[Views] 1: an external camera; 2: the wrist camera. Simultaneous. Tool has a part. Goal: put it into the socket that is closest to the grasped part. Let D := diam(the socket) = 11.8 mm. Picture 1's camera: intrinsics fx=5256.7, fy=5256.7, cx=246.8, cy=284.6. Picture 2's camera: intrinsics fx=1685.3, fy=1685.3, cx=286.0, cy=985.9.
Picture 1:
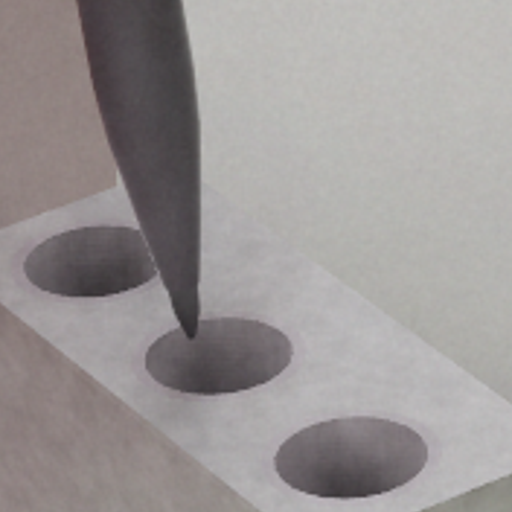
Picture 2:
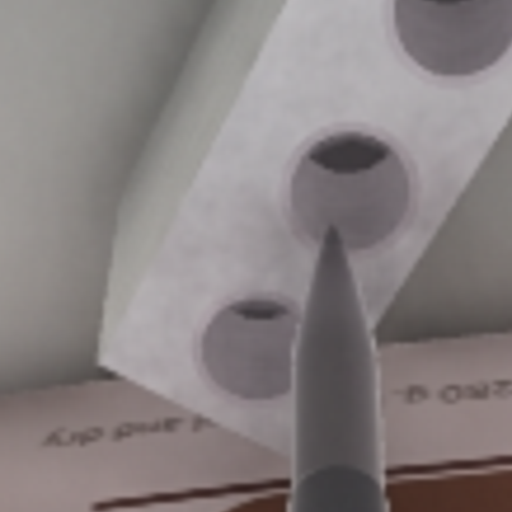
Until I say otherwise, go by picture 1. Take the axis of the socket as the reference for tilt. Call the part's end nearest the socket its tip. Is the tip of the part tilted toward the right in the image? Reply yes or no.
yes
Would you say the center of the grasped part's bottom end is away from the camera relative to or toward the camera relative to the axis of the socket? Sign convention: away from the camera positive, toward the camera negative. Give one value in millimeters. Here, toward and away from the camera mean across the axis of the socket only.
3.3
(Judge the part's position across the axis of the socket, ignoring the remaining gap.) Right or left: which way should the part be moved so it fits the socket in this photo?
right
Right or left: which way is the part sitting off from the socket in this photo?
left
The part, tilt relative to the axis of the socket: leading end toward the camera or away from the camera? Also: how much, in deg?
toward, 2°
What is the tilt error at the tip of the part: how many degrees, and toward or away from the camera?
2° toward the camera
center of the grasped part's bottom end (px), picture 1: (191, 337)
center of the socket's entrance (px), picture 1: (218, 355)
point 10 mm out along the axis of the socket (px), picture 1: (208, 247)
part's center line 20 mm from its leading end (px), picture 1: (152, 116)
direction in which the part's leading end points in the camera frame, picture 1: [0.15, 0.87, 0.47]
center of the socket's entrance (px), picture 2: (349, 193)
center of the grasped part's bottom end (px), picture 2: (331, 227)
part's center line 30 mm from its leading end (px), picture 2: (334, 419)
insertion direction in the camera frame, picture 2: [0.01, -0.78, 0.62]
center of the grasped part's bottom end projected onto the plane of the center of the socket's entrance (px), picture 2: (331, 227)
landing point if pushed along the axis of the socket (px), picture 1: (191, 337)
